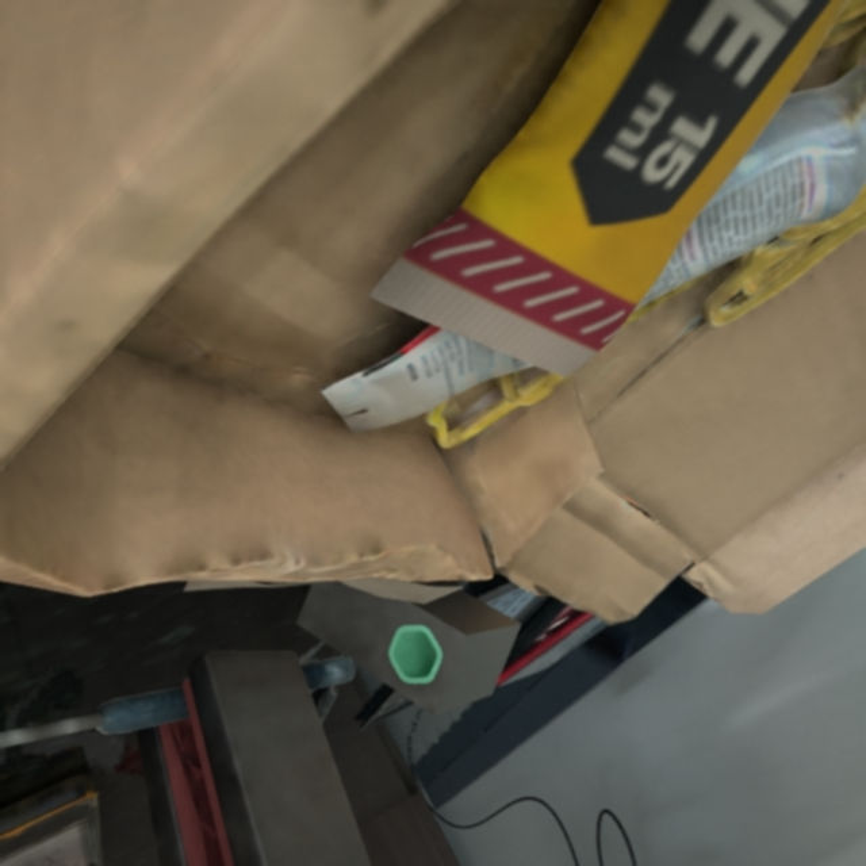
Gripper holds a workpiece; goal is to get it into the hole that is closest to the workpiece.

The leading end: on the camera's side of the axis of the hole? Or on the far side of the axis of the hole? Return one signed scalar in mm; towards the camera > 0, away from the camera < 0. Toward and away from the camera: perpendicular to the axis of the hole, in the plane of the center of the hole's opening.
0.8
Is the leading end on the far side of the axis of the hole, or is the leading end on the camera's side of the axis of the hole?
camera's side
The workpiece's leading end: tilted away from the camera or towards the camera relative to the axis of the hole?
towards
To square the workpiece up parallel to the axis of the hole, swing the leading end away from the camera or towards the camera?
away
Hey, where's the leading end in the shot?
[349, 668]
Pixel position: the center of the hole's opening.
[414, 654]
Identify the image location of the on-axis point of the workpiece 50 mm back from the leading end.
[113, 716]
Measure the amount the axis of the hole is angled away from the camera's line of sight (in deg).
31°
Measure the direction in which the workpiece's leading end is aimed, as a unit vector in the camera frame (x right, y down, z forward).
[0.58, 0.10, 0.81]
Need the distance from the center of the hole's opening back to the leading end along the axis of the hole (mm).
26.0 mm
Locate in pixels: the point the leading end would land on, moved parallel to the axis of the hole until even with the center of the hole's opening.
[418, 652]
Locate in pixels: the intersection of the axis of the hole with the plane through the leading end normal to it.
[346, 669]
